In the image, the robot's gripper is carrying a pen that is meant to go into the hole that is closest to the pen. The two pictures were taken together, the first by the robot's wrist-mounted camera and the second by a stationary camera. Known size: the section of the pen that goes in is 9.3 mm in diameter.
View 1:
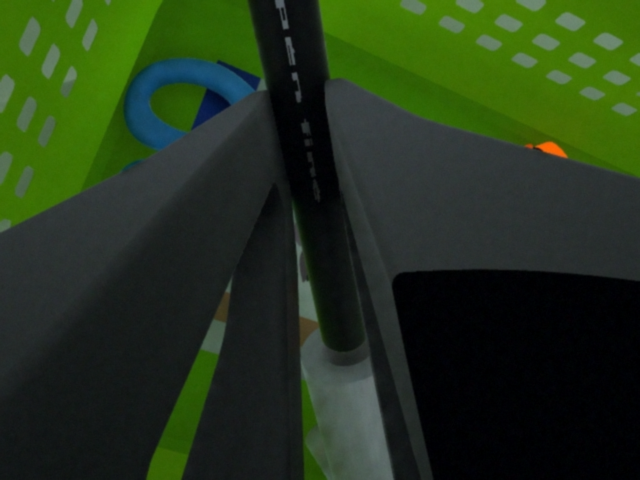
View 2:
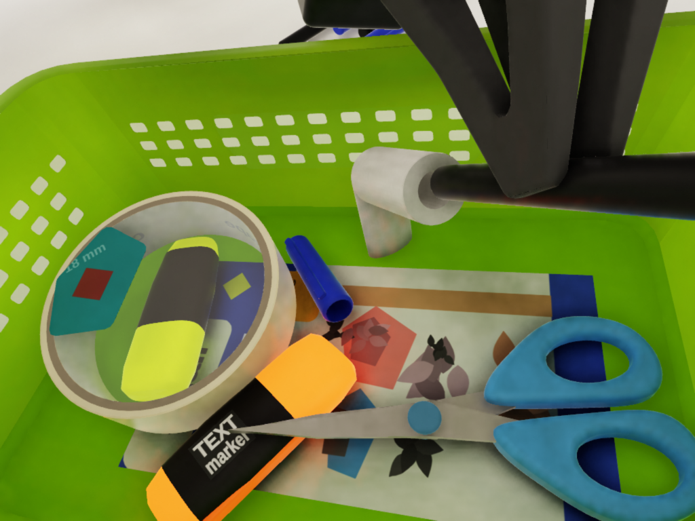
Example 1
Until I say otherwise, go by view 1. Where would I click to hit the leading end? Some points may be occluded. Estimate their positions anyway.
[345, 337]
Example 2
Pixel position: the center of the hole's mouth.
[347, 347]
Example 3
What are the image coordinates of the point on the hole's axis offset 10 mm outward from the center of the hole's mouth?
[339, 310]
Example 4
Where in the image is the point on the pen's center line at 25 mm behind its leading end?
[326, 236]
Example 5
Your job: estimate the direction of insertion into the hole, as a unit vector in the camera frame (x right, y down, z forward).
[0.19, 0.86, 0.47]
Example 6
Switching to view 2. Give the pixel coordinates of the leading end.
[444, 182]
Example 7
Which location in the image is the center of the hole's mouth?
[435, 189]
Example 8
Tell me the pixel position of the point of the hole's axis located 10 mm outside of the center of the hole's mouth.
[453, 194]
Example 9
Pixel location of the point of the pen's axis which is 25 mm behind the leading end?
[496, 183]
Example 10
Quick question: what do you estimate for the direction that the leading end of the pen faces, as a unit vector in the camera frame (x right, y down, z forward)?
[-0.29, -0.15, 0.94]
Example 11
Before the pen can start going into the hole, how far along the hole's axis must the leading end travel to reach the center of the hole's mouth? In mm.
5 mm
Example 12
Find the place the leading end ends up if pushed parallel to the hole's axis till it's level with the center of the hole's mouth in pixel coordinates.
[435, 180]
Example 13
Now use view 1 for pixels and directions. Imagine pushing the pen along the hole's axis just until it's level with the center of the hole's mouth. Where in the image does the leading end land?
[348, 355]
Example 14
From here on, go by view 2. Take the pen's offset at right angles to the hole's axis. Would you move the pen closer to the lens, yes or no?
No
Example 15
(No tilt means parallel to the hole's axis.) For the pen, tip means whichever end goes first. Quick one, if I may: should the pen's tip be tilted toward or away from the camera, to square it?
Toward
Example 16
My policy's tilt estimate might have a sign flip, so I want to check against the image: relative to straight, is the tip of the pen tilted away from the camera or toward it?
The tip is tilted away from the camera.
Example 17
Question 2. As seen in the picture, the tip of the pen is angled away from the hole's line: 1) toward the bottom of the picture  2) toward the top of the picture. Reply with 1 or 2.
1
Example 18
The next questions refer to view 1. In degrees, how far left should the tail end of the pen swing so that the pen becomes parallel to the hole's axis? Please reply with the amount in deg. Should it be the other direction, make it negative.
1.0
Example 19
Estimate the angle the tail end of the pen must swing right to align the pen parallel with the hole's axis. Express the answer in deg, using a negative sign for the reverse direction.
-1.0
